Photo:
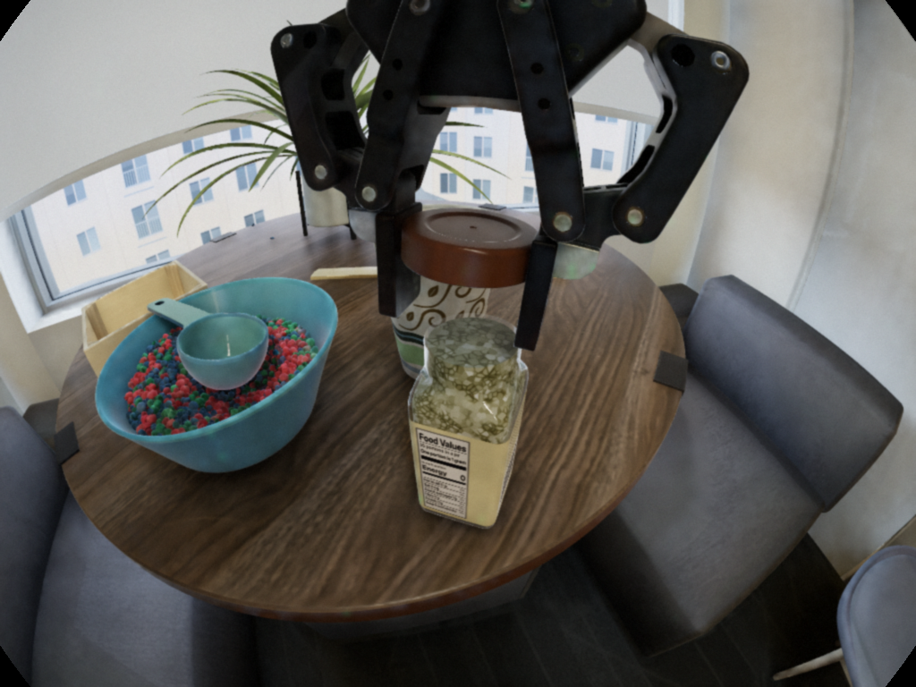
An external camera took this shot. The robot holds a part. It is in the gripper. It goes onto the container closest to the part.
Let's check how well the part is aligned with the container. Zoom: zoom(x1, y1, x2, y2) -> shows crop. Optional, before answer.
zoom(360, 140, 630, 410)
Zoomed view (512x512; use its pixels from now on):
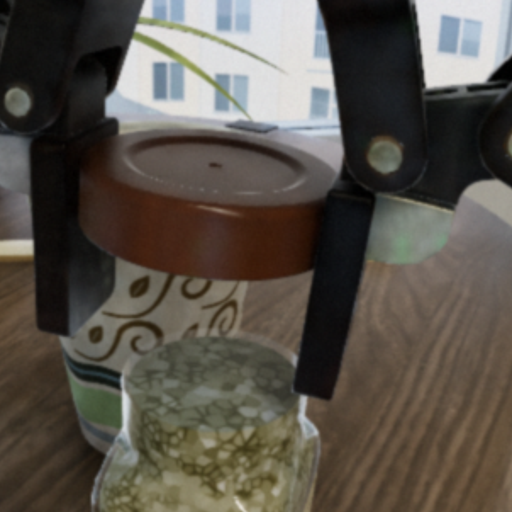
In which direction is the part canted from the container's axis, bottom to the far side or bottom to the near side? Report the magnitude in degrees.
1° to the far side
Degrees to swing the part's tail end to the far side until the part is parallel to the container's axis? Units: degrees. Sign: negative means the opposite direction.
1
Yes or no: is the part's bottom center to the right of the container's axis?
No
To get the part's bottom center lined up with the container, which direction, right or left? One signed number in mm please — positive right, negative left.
2.1
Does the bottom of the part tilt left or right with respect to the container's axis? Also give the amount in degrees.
5° left
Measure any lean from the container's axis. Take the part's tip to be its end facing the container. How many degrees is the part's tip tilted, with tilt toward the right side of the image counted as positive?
-5°
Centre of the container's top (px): [215, 373]
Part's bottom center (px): [208, 224]
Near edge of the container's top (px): [214, 432]
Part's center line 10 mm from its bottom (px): [214, 170]
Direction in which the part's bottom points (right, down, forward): [-0.09, 0.81, 0.58]
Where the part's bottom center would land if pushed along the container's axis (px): [205, 373]
